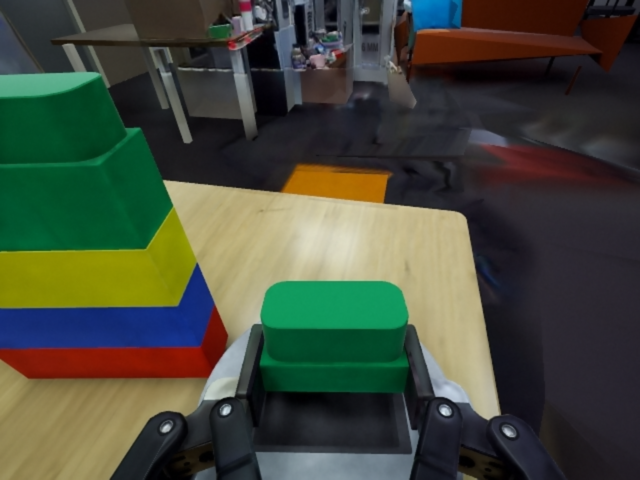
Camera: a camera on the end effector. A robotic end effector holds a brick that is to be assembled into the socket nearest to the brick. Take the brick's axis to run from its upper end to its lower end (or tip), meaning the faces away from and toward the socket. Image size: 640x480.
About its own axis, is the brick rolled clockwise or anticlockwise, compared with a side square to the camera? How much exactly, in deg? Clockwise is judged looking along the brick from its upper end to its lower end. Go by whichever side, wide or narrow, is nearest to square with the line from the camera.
0°
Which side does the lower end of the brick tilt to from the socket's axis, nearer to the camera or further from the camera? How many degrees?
9° nearer
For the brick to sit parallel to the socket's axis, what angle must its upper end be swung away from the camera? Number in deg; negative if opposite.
-9
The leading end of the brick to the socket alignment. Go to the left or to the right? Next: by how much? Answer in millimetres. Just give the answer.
4.5 mm left
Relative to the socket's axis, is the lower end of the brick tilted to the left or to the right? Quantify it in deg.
1° left
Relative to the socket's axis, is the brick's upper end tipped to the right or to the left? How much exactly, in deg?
1° right
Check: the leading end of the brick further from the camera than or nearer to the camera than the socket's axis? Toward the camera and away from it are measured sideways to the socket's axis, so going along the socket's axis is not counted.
Further
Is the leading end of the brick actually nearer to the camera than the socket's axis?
No
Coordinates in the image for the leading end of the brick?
(333, 361)
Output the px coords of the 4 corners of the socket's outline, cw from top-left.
(264, 371), (388, 371), (400, 447), (252, 445)
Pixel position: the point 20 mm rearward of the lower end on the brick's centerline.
(333, 333)
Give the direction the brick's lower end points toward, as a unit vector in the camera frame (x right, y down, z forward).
[0.03, 0.84, 0.54]
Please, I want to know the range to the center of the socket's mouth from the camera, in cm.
17.0 cm
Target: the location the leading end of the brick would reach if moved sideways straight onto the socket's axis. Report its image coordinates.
(325, 391)
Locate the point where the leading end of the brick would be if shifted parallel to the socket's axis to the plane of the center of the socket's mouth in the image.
(333, 376)
